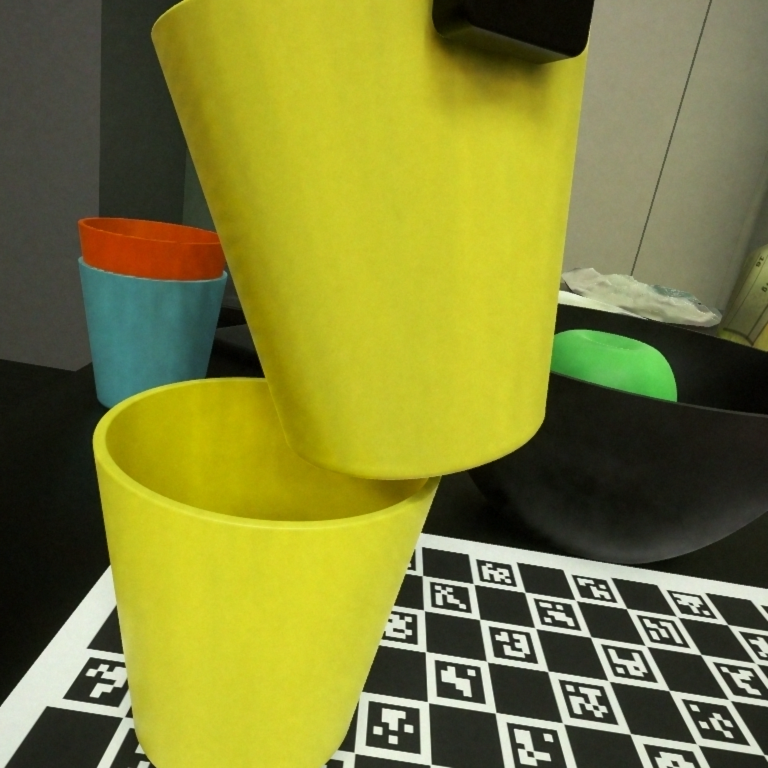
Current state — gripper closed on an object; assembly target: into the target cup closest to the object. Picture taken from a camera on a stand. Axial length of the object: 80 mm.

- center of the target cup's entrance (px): (278, 434)
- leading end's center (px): (413, 421)
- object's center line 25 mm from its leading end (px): (402, 314)
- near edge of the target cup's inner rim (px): (243, 517)
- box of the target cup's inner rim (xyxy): [107, 380, 431, 519]
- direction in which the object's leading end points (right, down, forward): [0.11, 0.94, 0.33]
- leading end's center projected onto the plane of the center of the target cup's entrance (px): (406, 456)
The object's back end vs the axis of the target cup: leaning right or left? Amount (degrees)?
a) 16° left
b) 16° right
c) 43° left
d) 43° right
a
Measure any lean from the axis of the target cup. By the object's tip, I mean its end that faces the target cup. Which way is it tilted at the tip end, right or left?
right
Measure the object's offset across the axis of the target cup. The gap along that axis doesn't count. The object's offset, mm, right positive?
30.4 mm
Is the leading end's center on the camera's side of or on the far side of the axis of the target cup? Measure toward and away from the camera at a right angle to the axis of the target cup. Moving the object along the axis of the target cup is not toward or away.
camera's side
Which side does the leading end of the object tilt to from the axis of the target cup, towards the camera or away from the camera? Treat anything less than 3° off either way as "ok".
ok
